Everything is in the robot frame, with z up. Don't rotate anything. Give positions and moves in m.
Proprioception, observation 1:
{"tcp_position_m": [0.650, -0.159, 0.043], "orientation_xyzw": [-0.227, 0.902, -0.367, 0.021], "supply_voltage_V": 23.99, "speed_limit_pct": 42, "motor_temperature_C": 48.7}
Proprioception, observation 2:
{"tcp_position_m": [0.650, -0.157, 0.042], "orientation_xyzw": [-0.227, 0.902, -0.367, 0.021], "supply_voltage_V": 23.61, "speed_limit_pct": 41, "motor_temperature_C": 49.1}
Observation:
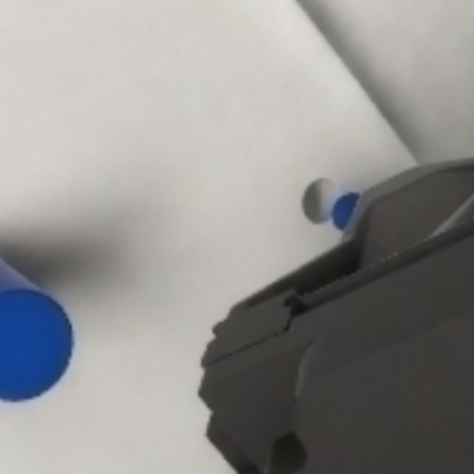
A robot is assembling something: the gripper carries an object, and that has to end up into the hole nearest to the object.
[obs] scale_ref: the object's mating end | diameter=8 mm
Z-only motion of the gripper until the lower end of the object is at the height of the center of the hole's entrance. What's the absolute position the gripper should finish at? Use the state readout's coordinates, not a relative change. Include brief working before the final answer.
Now at [0.650, -0.157, 0.042]
Move by [0.000, 0.000, -0.004]
x: 0.650 + 0.000 = 0.650
y: -0.157 + 0.000 = -0.157
z: 0.042 - 0.004 = 0.038
Final answer: [0.650, -0.157, 0.038]

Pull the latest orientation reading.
[-0.227, 0.902, -0.367, 0.021]

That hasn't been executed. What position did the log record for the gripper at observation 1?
[0.650, -0.159, 0.043]

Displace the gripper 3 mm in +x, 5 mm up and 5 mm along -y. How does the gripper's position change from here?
[0.003, -0.005, 0.005]
